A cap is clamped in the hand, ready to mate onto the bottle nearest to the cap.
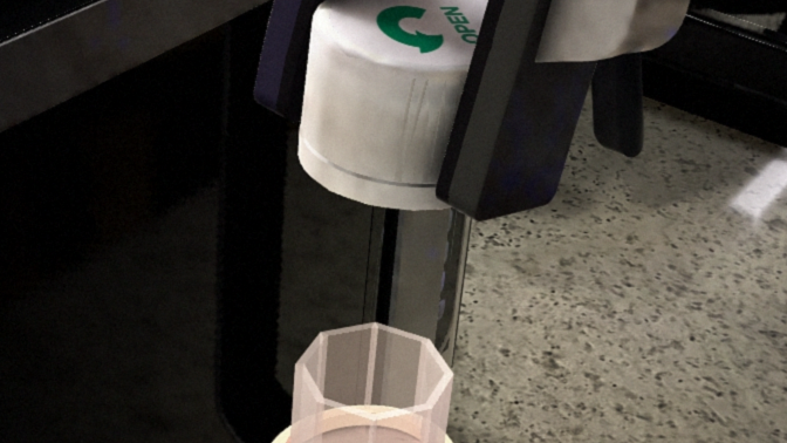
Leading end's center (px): x=405, y=159
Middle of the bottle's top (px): x=375, y=369
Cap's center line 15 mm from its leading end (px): x=415, y=70
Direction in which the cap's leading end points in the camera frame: [-0.11, 0.82, 0.56]
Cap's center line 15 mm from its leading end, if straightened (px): x=415, y=68
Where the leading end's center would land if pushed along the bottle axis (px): x=383, y=363
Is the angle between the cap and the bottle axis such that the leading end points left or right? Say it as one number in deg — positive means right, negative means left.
0
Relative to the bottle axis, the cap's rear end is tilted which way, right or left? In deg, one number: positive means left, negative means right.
0
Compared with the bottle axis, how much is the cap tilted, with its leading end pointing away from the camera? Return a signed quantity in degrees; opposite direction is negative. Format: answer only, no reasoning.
1
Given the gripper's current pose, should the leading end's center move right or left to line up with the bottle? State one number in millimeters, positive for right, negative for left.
-1.3
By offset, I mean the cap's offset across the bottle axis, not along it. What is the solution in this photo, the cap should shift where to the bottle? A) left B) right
A
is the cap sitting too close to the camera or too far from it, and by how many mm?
too far from the camera, 1.7 mm
